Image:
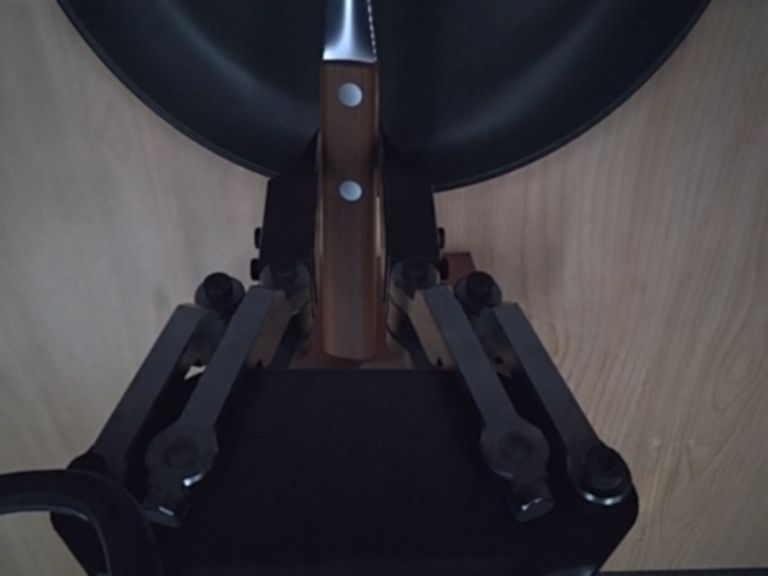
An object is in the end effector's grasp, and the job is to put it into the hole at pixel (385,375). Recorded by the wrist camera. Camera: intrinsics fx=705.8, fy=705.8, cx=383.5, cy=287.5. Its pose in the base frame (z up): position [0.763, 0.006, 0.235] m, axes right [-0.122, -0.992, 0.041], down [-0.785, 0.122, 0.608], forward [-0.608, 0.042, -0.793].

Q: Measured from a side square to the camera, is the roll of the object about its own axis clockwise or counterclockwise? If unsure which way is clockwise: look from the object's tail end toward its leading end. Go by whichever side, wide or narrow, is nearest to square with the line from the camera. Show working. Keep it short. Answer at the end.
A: Across its leading end, its midline runs from (326, 345) to (374, 352)
Square to the camera, that would run from (325, 349) to (374, 349)
So it's rolled about 13° clockwise
Answer: clockwise
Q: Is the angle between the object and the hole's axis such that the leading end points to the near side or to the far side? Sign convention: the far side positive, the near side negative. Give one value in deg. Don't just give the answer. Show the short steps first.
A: If it were straight, the object would be seen about 48° from end-on
It's seen about 47° from end-on
Its tail end leans 48 - 47 = 1° to the near side, so its leading end points to the far side
Answer: 1
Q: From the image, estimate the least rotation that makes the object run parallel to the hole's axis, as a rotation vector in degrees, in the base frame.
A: [0, 0, 0]
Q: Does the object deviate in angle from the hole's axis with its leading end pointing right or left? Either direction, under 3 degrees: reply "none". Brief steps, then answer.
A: Leading end at (350, 349)
50 mm back along its center line: (349, 222)
If it were straight, that would be at (349, 221)
The difference has a component of 0.7 px right
At about 3.45 px/mm, that's 0.7 / 3.45 = 0.2 mm
Its tail end leans asin(0.2 / 50) = 0° that way
Answer: none
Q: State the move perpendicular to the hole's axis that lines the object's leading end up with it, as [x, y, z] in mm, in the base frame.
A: [-1.8, -12.1, 0.4]
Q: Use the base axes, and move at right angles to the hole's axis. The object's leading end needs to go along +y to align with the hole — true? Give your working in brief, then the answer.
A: Move right ≈ 12.2 mm, along [-0.15, -0.99, 0.03]
Move to the far side ≈ 0.0 mm, along [0.00, -0.03, -1.00]
y: 12.2 × -0.99 + 0.0 × -0.03 = -12.1 mm
Answer: no
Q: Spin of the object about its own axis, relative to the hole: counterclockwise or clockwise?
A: clockwise
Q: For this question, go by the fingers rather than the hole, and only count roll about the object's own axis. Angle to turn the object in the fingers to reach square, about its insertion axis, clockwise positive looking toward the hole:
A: -13°
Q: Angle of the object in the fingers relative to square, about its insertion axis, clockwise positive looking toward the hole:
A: +13°
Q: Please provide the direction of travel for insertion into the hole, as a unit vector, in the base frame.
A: [-0.99, 0.15, 0.00]
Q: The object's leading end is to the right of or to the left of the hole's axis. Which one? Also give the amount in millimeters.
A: left, 12.2 mm
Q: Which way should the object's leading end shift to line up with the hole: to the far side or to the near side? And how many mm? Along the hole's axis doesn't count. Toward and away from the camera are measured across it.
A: 0.0 mm
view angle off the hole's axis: 46 degrees
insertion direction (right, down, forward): [-0.02, 0.79, 0.61]
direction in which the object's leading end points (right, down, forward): [-0.03, 0.79, 0.61]
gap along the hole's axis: 11.9 mm
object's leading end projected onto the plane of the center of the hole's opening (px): (350, 374)
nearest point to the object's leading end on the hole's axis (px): (386, 349)
